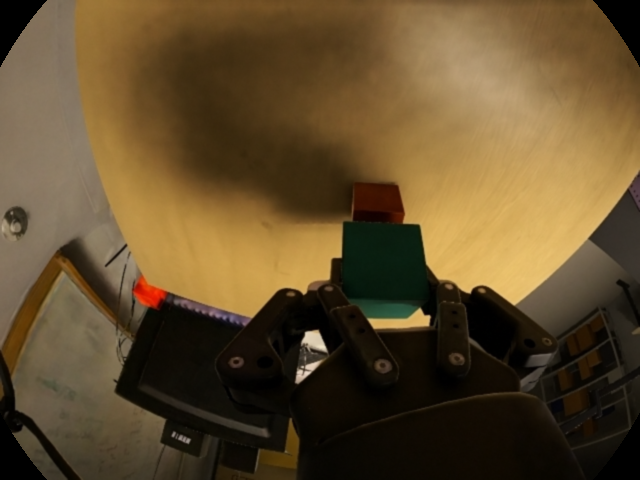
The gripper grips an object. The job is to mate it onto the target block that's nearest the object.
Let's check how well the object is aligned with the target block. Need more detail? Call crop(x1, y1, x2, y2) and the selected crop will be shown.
crop(290, 160, 500, 370)
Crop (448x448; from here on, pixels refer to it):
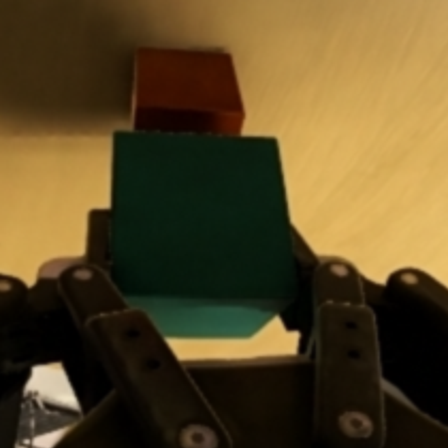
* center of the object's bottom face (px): (186, 173)
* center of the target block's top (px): (184, 150)
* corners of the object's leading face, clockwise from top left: (112, 128), (279, 135), (242, 208), (109, 204)
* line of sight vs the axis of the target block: 43°
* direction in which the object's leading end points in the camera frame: [0.08, -0.86, 0.50]
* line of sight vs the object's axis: 60°
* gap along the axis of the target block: 19 mm
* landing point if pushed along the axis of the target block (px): (184, 135)

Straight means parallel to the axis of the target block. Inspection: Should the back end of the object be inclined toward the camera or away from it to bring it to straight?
The back end should be inclined 14° toward the camera.

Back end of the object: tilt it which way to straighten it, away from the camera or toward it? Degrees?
Toward the camera, 14°

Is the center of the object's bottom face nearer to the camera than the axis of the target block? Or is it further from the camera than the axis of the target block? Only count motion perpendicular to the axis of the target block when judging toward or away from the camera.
nearer

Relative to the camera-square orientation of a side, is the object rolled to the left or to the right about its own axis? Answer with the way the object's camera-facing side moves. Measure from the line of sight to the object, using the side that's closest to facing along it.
right

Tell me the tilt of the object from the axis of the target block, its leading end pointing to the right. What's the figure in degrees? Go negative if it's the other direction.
1
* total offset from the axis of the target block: 7 mm
